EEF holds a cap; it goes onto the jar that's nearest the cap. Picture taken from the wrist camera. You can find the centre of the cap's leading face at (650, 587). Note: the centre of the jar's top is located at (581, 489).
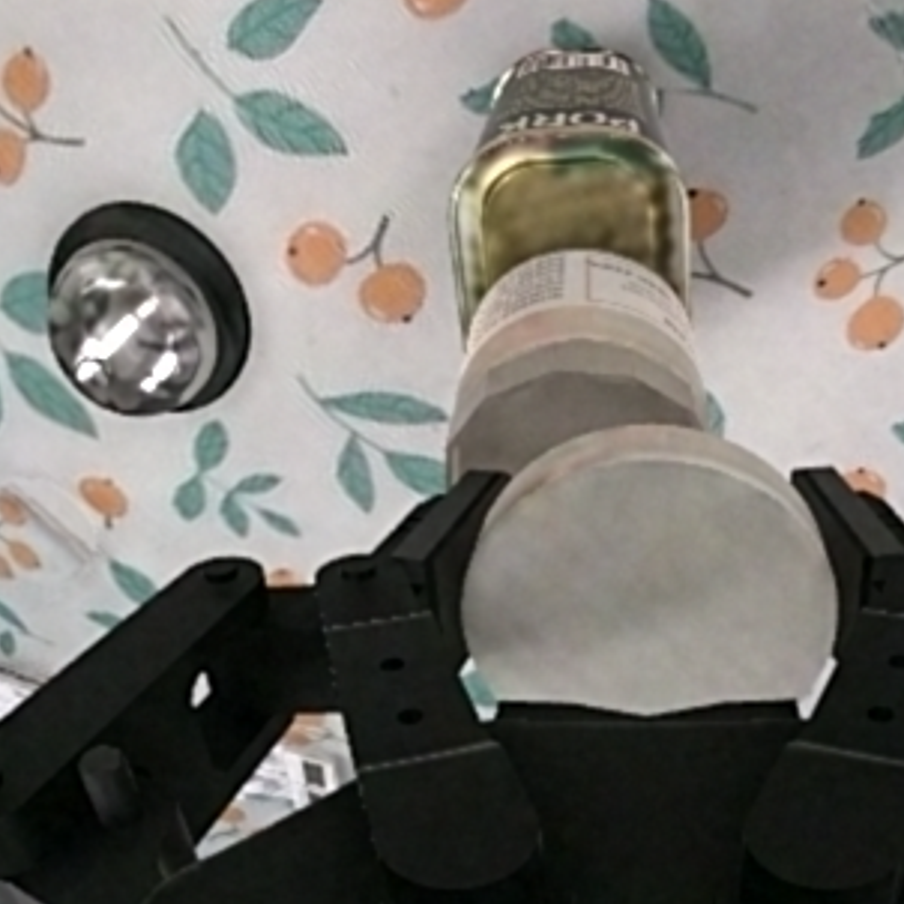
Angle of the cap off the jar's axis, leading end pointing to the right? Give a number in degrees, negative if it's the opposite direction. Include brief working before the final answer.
Leading end at (650, 587)
10 mm back along its center line: (649, 621)
If it were straight, that would be at (654, 634)
The difference has a component of 4.9 px to the left
At about 6.86 px/mm, that's 4.9 / 6.86 = 0.7 mm
Its tail end leans asin(0.7 / 10) = 4° that way, so its leading end points to the right
=> 4
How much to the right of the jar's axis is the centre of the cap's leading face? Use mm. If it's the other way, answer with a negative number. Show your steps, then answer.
Leading end at (650, 587), jar at (581, 489)
Gap along the axis ≈ 21.7 mm
Pushed straight on, it lands at (641, 499)
Its miss has a component of 59.7 px to the right
Scale that way ≈ 5.76 px/mm
Offset = 59.7 / 5.76 = 10.4 mm
=> 10.4
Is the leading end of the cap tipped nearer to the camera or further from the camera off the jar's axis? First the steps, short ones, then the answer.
If it were straight, the cap would be seen about 46° from end-on
It's seen about 31° from end-on
Its tail end leans 46 - 31 = 15° nearer to the camera, so its leading end points further from the camera
=> further
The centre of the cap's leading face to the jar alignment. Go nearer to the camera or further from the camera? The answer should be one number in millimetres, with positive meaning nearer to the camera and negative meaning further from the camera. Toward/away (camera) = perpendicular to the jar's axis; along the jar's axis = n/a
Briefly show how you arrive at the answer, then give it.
Leading end at (650, 587), jar at (581, 489)
Gap along the axis ≈ 21.7 mm
Pushed straight on, it lands at (641, 499)
Its miss has a component of 13.2 px further from the camera
Scale that way ≈ 4.38 px/mm
Offset = 13.2 / 4.38 = 3.0 mm
=> 3.0
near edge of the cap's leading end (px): (647, 423)
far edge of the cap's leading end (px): (652, 721)
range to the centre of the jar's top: 15.3 cm
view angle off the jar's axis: 39 degrees
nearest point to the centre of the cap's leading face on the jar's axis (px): (582, 577)
